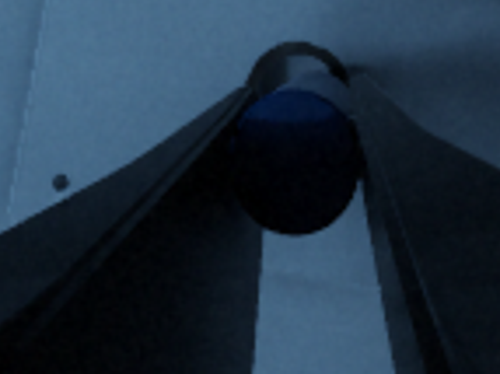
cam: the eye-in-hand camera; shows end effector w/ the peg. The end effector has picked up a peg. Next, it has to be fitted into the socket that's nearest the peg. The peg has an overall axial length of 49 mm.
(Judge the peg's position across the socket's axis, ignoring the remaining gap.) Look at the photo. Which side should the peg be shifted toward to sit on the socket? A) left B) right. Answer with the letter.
A
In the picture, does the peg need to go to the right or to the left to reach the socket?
It needs to go to the left.
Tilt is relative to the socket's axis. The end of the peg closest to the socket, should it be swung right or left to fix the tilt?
It should be swung left.
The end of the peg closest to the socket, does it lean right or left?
It leans right.
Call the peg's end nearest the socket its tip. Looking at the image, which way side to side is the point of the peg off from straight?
Right
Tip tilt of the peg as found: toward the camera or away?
As found, the tip is tilted 11.8° away from the camera.
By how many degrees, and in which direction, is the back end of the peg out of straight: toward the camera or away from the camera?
11.8°, toward the camera
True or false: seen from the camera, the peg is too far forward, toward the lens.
False
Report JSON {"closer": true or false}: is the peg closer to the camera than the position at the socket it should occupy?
{"closer": false}
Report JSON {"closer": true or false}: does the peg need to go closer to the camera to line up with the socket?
{"closer": true}
